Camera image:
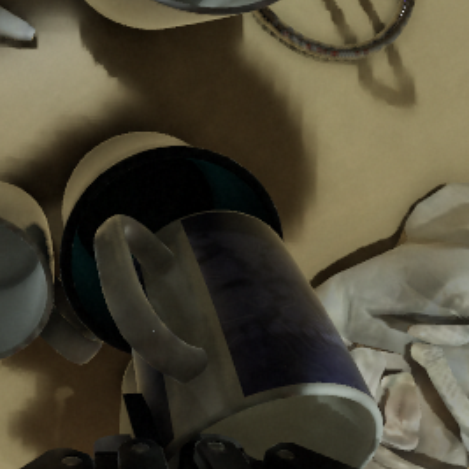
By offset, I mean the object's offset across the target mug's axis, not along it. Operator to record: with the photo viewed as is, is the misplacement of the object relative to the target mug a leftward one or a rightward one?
Rightward
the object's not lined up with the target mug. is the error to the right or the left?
to the right
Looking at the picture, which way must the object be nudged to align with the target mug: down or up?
Up
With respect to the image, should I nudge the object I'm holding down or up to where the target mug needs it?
up
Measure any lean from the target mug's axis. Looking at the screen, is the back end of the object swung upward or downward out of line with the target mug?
downward
